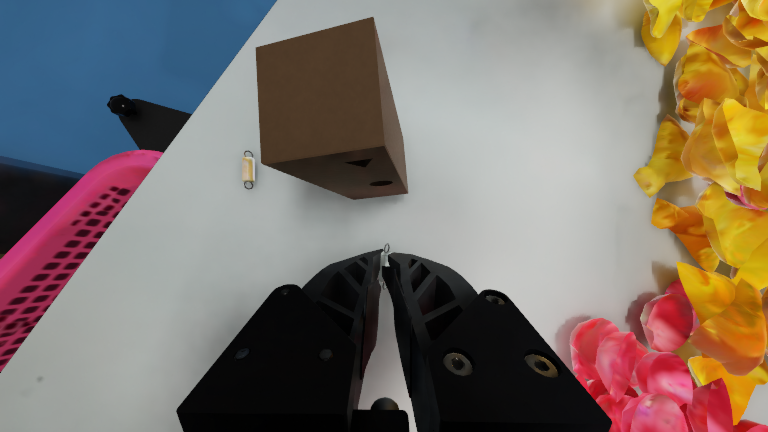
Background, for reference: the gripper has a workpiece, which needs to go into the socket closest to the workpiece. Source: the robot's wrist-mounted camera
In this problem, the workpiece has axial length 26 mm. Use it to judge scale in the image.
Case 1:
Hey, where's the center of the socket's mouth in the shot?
[381, 183]
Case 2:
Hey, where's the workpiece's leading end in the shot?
[387, 242]
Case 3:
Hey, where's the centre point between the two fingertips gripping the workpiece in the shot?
[385, 265]
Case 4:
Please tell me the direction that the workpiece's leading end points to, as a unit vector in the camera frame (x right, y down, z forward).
[0.04, -0.99, -0.16]
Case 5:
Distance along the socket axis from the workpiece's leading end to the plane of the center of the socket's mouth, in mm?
30.2 mm
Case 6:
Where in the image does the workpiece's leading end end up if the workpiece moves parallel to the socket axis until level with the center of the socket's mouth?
[382, 186]
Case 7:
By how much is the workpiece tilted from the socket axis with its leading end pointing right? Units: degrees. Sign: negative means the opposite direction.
7
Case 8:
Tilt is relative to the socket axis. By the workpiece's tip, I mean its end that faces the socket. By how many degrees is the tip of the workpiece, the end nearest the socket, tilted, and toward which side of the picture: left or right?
7° to the right
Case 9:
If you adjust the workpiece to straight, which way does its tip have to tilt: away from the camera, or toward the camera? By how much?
Away from the camera, 13 degrees
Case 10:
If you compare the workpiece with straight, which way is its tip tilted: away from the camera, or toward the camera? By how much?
Toward the camera, 13 degrees
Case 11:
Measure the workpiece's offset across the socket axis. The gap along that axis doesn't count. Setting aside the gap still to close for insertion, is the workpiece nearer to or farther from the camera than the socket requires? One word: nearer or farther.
farther
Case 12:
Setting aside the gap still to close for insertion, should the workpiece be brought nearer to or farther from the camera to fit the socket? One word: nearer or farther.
nearer
